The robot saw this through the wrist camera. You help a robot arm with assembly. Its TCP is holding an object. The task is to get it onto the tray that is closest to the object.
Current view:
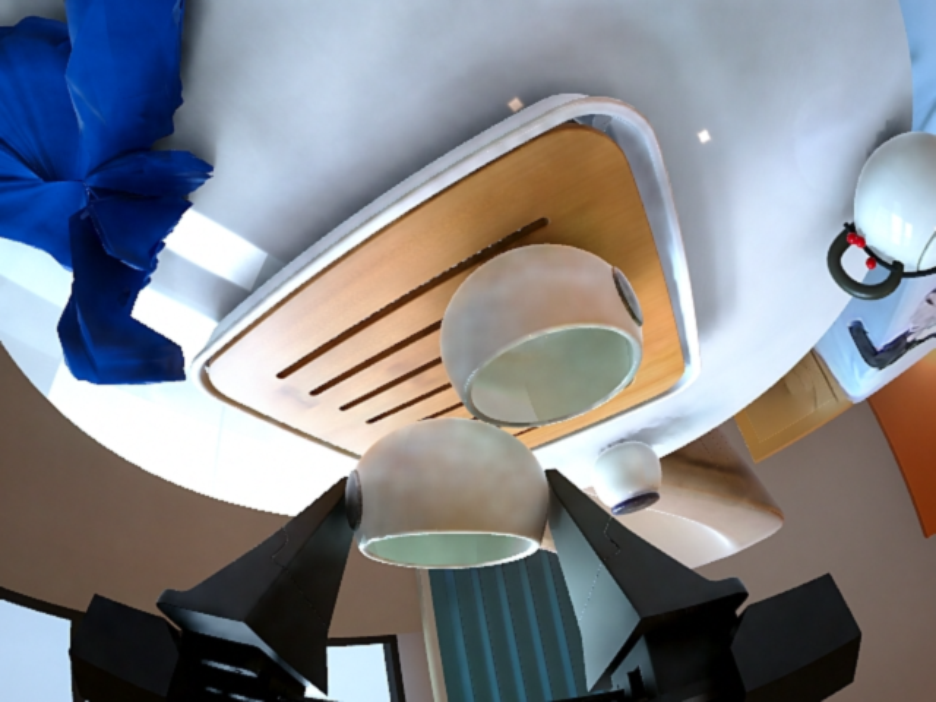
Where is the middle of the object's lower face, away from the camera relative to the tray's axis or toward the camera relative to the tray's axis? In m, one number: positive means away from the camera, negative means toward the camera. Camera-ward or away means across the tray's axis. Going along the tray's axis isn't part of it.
-0.030
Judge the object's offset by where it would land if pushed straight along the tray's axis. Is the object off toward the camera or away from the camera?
toward the camera
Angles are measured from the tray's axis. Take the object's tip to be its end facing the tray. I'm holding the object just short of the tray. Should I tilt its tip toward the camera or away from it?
Toward the camera.
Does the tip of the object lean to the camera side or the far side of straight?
It leans to the far side, by 3.2°.
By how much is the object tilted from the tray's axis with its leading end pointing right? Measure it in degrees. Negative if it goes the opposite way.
6.1
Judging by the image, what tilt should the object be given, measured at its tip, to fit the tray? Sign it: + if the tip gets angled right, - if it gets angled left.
-6.1°
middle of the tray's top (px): (480, 384)
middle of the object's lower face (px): (447, 442)
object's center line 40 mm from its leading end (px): (450, 552)
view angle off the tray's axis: 58.7 degrees
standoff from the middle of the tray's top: 0.040 m
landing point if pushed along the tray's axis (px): (434, 352)
